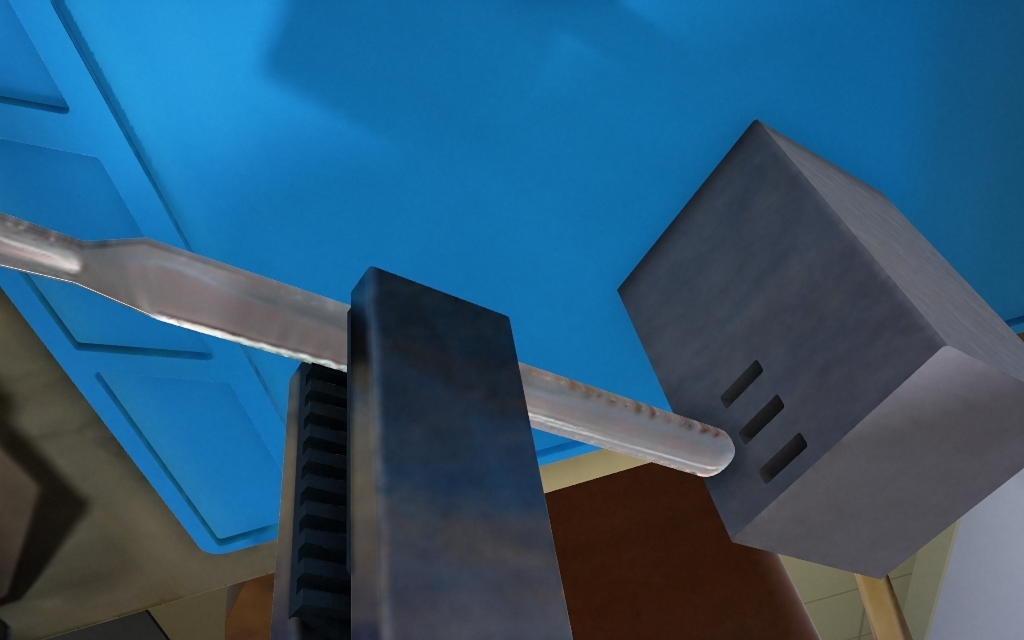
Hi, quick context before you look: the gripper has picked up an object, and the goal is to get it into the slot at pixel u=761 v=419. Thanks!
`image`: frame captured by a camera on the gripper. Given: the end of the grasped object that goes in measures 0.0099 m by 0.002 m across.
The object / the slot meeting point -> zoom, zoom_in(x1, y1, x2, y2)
zoom_in(570, 360, 850, 640)
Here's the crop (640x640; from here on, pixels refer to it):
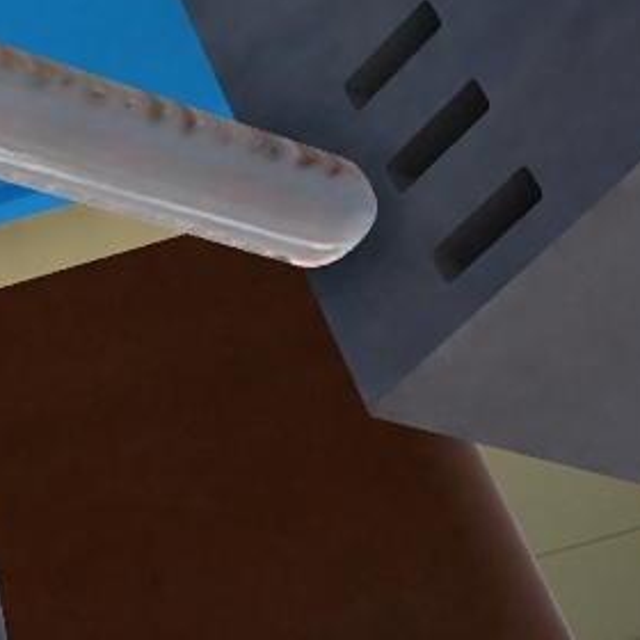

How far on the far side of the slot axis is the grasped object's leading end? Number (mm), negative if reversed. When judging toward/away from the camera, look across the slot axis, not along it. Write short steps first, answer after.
Leading end at (361, 228), slot at (436, 136)
Gap along the axis ≈ 3.0 mm
Pushed straight in, it lands at (386, 236)
Its miss has a component of 17.3 px to the far side
Scale that way ≈ 8.86 px/mm
Offset = 17.3 / 8.86 = 2.0 mm
Answer: 2.0

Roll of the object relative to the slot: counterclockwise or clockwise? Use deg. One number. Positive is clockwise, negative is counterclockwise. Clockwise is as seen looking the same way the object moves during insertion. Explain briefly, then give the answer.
Across its leading end, its midline runs from (339, 260) to (384, 197)
Matched to the slot, that would run from (335, 254) to (388, 203)
So it's rolled about 12° counterclockwise
Answer: -12

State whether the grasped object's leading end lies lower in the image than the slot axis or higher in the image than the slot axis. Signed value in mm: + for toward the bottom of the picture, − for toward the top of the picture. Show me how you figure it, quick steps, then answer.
Leading end at (361, 228), slot at (436, 136)
Gap along the axis ≈ 3.0 mm
Pushed straight in, it lands at (386, 236)
Its miss has a component of 110.5 px toward the bottom of the picture
Scale that way ≈ 12.01 px/mm
Offset = 110.5 / 12.01 = 9.2 mm
Answer: 9.2

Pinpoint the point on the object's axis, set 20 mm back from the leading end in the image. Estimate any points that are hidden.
(181, 172)

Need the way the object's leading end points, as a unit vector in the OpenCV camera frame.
[0.82, 0.30, 0.48]

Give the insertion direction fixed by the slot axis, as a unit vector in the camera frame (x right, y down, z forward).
[0.83, 0.30, 0.47]

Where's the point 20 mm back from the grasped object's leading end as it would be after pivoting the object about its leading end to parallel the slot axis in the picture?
(179, 171)

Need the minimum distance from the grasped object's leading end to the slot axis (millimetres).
9.4
